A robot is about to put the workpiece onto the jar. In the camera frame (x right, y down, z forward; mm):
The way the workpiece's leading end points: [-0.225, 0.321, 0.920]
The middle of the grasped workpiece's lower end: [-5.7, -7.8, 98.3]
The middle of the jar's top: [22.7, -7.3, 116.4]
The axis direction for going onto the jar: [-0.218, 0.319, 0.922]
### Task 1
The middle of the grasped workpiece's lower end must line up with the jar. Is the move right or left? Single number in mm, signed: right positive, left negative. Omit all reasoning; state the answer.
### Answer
31.5
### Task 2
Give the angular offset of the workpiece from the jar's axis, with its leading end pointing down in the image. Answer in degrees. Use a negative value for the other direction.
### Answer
0
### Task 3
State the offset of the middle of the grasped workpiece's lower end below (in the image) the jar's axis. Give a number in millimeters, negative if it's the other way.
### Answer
5.5
